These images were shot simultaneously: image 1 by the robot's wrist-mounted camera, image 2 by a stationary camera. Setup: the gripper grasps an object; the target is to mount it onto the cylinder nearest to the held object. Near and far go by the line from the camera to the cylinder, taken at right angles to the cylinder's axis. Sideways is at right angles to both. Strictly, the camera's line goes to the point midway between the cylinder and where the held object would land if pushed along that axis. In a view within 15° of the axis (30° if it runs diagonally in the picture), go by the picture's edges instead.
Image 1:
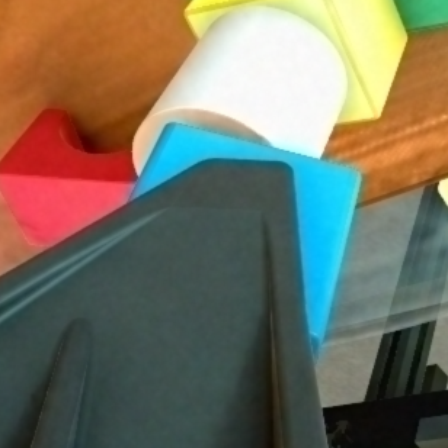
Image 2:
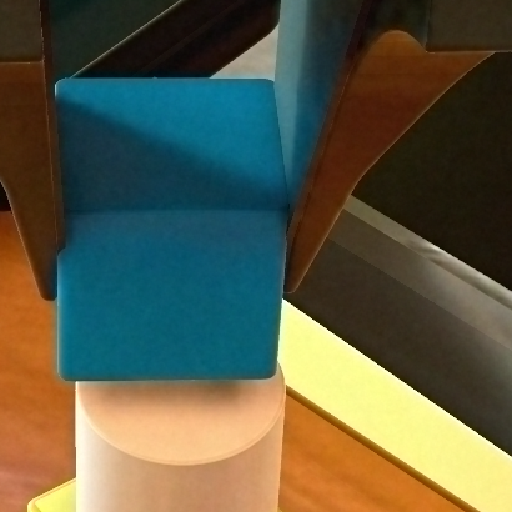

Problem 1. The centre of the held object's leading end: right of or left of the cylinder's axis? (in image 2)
left
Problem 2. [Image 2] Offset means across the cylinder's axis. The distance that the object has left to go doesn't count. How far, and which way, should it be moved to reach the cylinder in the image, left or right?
3 mm right
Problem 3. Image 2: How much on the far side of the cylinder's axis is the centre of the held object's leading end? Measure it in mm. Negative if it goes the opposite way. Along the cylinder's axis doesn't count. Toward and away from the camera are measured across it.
8
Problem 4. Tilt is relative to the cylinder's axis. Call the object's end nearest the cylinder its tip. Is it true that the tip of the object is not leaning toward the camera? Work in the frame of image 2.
No
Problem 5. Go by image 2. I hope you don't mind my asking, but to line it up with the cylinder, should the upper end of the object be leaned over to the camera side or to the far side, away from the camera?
Camera side
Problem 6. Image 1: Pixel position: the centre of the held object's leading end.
[254, 210]
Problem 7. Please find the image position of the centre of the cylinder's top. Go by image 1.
[213, 179]
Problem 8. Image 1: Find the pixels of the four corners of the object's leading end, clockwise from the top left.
[165, 118], [364, 168], [331, 290], [160, 246]
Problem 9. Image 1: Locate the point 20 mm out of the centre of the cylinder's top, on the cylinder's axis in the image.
[162, 271]
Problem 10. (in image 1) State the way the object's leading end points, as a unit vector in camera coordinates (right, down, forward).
[0.20, -0.66, 0.72]
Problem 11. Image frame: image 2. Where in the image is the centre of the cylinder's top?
[181, 384]
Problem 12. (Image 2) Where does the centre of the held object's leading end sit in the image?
[164, 311]
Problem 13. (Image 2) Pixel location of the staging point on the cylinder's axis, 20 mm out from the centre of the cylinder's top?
[184, 279]
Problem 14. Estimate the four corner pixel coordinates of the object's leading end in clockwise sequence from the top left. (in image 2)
[56, 244], [263, 243], [277, 380], [58, 383]
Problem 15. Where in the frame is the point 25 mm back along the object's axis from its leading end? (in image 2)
[167, 165]
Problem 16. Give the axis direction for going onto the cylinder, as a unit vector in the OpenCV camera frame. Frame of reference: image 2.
[-0.04, 0.70, 0.72]
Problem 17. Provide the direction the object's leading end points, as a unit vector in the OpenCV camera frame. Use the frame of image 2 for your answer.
[-0.04, 0.75, 0.65]
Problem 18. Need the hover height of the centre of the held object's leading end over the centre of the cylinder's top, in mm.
5 mm
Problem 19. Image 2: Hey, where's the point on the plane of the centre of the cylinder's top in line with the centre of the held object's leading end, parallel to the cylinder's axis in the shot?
[163, 339]
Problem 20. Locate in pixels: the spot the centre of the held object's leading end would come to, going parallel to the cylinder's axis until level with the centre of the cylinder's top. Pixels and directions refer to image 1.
[265, 186]
